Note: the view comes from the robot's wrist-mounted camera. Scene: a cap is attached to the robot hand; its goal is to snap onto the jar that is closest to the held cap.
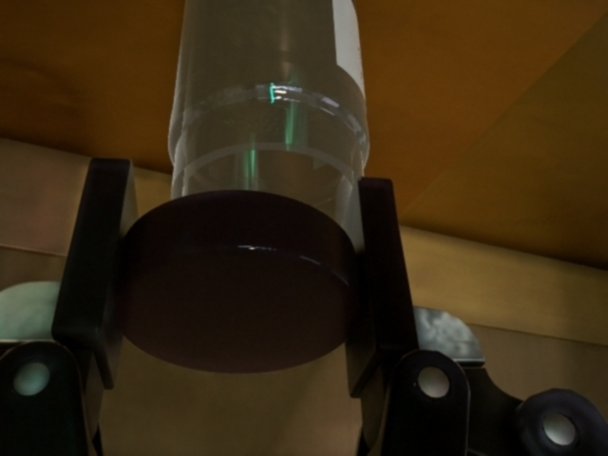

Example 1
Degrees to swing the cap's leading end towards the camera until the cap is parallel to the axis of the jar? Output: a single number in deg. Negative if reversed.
7
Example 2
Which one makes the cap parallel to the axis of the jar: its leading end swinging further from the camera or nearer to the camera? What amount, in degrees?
Nearer, 7°
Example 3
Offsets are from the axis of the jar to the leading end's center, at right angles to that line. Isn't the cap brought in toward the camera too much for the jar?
No
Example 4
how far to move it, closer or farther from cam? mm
closer, 1.7 mm
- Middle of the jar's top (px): x=269, y=203
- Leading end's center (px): x=239, y=266
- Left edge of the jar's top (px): x=170, y=201
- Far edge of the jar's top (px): x=266, y=251
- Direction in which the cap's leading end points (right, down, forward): [-0.03, -0.78, 0.62]
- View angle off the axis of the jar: 56°
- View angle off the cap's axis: 55°
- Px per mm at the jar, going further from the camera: 2.8
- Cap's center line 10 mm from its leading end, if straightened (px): x=238, y=315
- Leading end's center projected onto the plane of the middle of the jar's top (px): x=241, y=207
